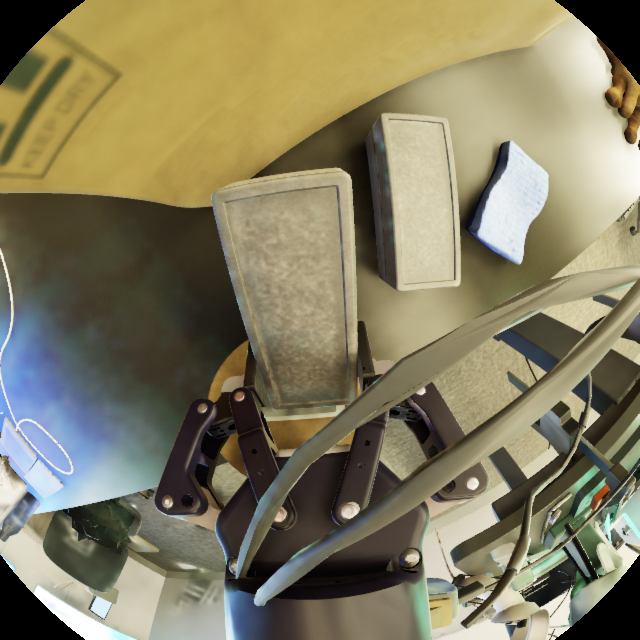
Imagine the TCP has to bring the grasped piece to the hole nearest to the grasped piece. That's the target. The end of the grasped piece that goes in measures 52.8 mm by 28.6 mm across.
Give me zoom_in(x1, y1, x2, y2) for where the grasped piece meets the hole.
zoom_in(150, 170, 530, 550)
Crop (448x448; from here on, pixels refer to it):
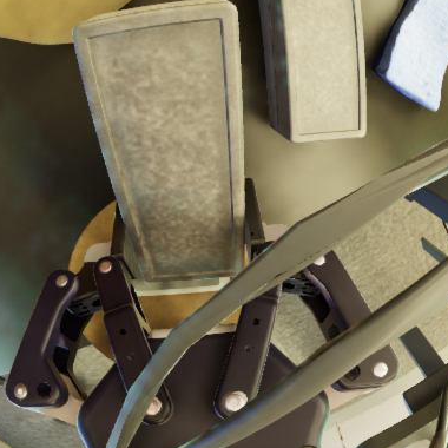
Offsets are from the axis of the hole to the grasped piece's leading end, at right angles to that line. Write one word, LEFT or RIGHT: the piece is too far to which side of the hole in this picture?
RIGHT
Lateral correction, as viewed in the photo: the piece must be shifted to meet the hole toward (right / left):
Left
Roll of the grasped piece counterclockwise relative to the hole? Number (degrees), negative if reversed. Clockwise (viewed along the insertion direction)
-1
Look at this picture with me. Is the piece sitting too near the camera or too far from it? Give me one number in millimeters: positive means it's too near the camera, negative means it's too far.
+3.7 mm
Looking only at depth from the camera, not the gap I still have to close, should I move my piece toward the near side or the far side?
Toward the far side.
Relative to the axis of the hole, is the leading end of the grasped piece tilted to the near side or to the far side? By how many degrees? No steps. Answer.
14° to the near side
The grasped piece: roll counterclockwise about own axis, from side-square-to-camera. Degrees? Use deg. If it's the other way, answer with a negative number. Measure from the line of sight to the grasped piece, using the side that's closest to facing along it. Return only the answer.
-6
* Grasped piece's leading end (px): (193, 261)
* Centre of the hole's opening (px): (169, 265)
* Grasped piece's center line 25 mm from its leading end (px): (188, 228)
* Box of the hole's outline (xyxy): [122, 238, 220, 291]
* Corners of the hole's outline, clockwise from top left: (124, 246), (214, 238), (220, 285), (122, 291)
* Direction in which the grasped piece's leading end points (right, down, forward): [0.10, 0.81, 0.57]
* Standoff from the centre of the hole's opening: 5.2 mm
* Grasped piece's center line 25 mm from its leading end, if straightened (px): (189, 238)
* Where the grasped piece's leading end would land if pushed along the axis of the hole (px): (194, 265)
